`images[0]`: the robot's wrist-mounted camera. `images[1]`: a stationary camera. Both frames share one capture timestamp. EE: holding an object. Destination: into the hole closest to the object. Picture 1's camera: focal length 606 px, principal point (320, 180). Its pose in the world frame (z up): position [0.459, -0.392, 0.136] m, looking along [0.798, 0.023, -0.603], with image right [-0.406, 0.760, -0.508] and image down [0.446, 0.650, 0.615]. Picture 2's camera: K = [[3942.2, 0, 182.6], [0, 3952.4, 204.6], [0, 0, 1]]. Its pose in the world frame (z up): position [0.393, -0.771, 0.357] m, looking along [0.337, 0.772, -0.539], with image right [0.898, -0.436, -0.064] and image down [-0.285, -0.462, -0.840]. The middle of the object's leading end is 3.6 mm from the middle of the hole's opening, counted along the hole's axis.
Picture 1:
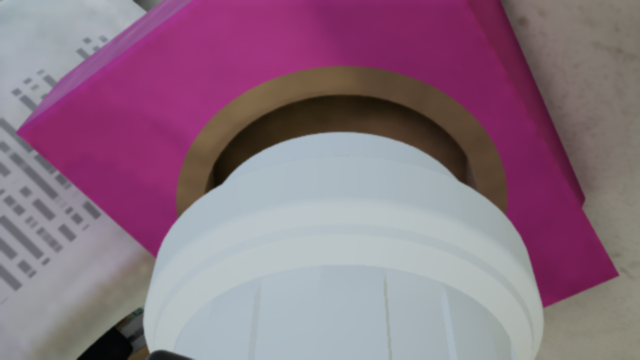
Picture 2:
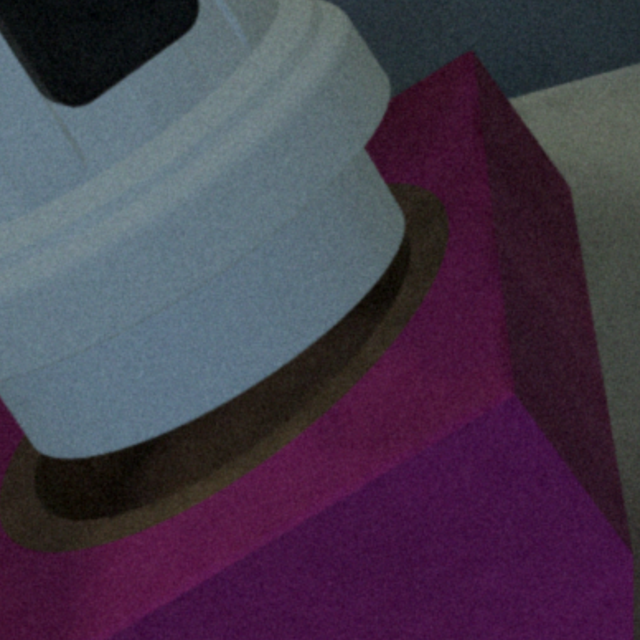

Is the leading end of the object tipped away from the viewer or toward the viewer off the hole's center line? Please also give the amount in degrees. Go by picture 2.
2.9° toward
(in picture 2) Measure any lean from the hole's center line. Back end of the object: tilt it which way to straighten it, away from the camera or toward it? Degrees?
Toward the camera, 2.9°
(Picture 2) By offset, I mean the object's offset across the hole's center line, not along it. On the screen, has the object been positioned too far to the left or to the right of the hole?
It has been positioned too far to the right.
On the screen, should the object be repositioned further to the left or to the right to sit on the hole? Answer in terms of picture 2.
It should be repositioned further to the left.
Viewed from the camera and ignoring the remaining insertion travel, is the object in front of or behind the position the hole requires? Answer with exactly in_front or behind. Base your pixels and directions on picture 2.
behind
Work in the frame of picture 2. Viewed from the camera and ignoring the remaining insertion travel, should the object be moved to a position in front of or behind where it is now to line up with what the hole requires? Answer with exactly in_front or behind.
in_front
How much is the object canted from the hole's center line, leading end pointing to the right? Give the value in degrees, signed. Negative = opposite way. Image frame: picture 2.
-4.8
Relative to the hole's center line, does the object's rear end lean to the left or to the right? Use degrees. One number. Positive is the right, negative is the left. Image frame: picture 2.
4.8
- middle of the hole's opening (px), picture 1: (341, 218)
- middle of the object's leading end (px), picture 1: (340, 239)
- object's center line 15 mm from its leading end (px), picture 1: (341, 293)
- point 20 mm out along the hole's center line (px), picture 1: (343, 282)
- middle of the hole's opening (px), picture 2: (220, 362)
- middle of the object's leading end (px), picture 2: (216, 326)
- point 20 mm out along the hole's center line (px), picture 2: (133, 248)
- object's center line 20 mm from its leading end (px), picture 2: (138, 203)
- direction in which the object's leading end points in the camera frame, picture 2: [0.51, 0.81, 0.28]
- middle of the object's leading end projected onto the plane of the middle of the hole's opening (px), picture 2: (231, 347)
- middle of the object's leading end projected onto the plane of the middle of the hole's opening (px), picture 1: (340, 229)
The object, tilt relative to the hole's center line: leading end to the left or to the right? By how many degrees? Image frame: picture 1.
1.1° right
